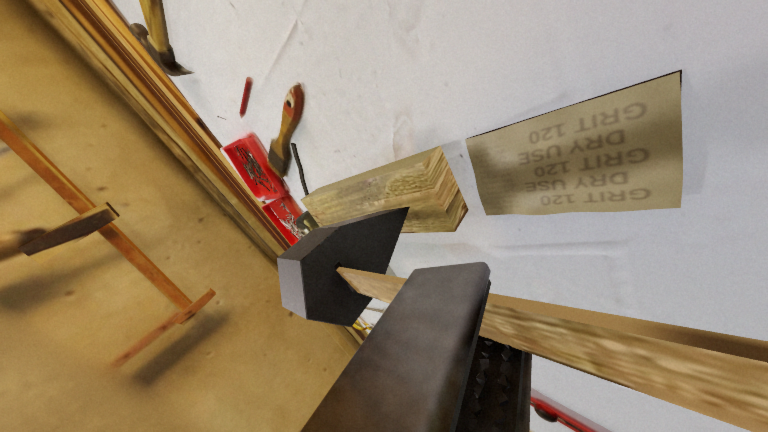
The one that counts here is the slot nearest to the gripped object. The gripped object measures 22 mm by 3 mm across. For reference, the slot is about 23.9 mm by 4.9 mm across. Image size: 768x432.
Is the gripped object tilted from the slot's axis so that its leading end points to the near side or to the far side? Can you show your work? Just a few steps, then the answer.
If it were straight, the gripped object would be seen about 36° from end-on
It's seen about 26° from end-on
Its rear end leans 36 - 26 = 10° to the near side, so its leading end points to the far side
Answer: far side

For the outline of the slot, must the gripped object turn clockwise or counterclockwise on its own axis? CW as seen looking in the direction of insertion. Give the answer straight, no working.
clockwise

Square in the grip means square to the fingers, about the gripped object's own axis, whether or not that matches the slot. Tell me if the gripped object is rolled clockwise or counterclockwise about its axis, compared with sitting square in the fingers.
counterclockwise

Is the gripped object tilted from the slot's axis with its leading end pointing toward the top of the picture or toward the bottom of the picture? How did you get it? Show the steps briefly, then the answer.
Leading end at (348, 279)
50 mm back along its center line: (393, 292)
If it were straight, that would be at (406, 291)
The difference has a component of 3.0 px toward the bottom of the picture
At about 2.16 px/mm, that's 3.0 / 2.16 = 1.4 mm
Its rear end leans asin(1.4 / 50) = 2° that way, so its leading end points toward the top of the picture
Answer: up
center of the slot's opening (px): (345, 276)
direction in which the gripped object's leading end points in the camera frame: [-0.55, 0.12, 0.83]
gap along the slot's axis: 6.4 mm
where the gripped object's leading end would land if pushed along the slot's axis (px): (343, 278)
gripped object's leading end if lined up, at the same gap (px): (351, 277)
